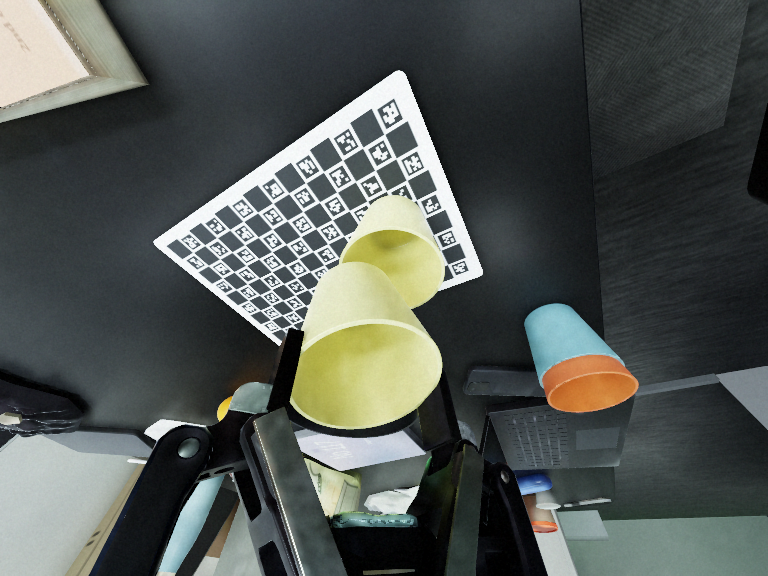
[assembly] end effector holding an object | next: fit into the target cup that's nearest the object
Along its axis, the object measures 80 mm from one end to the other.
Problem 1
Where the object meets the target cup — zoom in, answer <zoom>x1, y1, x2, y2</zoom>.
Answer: <zoom>200, 190, 490, 480</zoom>
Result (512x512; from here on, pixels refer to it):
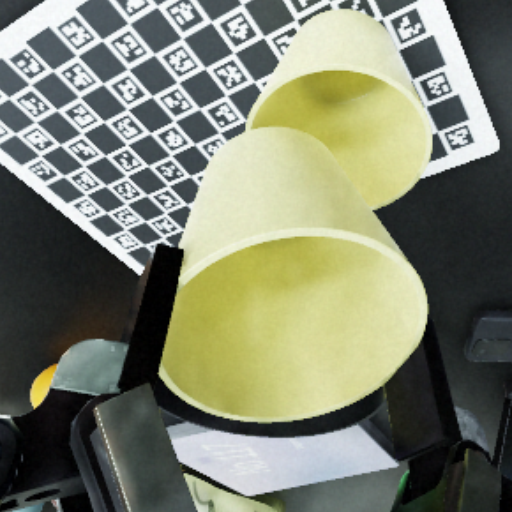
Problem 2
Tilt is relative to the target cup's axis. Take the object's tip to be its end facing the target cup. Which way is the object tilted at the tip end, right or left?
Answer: Left
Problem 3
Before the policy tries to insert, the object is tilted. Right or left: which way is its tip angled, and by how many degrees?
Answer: Left, 12 degrees
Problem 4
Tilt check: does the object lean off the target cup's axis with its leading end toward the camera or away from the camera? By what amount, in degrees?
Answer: away, 11 deg
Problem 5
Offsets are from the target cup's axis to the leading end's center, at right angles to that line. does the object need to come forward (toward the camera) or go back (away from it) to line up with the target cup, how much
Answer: forward, 17.4 mm
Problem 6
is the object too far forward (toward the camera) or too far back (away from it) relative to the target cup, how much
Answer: too far back, 17.4 mm
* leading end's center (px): (272, 186)
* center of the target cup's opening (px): (337, 149)
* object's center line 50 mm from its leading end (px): (284, 266)
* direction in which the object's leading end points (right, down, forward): [-0.17, -0.51, 0.84]
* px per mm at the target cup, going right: 2.4
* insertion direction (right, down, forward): [0.05, -0.65, 0.76]
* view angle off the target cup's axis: 37 deg
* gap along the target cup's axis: 8.9 mm
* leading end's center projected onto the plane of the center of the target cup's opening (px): (275, 172)
